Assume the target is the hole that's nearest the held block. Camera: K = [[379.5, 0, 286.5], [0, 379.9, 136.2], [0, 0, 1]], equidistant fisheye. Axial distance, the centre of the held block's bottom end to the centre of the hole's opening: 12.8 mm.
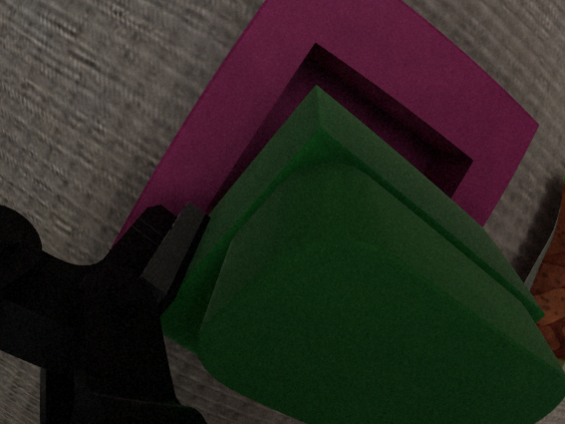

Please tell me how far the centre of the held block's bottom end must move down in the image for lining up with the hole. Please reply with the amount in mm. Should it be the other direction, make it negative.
-11.4
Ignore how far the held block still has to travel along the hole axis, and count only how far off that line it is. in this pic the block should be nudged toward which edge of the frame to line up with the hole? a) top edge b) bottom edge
a
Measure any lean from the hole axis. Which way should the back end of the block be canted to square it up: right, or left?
It should be canted right.
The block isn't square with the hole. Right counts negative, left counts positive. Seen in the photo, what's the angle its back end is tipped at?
10°
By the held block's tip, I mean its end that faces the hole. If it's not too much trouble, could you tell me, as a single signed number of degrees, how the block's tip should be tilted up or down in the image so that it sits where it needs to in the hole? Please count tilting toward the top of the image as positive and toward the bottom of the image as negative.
-11°
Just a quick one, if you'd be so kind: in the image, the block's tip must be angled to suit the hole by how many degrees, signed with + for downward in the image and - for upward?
+11°
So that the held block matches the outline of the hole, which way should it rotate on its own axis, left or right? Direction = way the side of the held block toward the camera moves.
left
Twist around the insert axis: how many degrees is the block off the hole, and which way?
5°, clockwise
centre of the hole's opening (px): (344, 195)
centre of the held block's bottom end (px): (330, 248)
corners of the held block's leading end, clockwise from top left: (316, 83), (484, 229), (337, 354), (175, 254)
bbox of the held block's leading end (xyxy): [175, 83, 484, 354]
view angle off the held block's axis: 34 deg
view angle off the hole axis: 21 deg
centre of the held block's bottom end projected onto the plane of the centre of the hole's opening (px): (321, 232)
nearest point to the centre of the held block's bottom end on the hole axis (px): (357, 207)
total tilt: 15 deg
